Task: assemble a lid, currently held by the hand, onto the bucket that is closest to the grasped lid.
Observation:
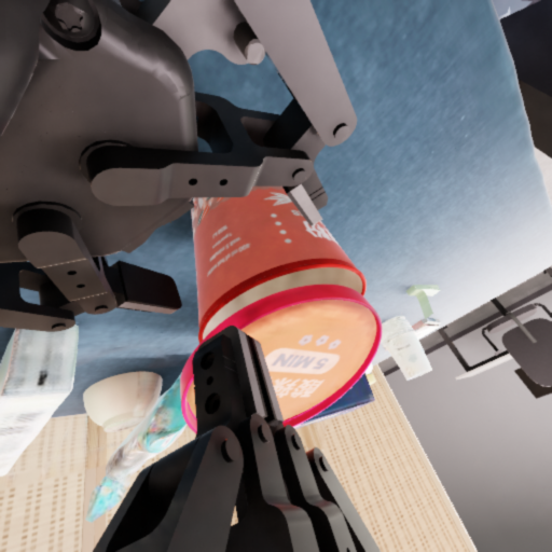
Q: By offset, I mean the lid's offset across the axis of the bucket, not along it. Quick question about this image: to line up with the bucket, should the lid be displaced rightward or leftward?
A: It should be displaced rightward.
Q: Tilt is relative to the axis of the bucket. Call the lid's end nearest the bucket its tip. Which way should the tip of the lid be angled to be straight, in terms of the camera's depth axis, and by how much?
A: Toward the camera, 14°
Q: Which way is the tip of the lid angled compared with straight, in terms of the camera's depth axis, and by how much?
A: Away from the camera, 14°
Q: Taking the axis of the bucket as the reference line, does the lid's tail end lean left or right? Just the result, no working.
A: right
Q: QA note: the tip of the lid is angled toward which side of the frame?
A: Left
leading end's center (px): (284, 361)
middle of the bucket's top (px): (287, 320)
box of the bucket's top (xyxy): [198, 265, 367, 359]
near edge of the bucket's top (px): (273, 275)
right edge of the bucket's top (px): (367, 290)
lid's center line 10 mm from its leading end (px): (290, 375)
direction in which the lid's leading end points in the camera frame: [-0.34, -0.61, 0.72]
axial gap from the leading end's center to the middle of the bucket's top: 23.6 mm
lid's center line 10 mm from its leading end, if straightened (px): (290, 377)
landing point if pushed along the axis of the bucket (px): (272, 326)
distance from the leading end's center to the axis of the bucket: 10.3 mm
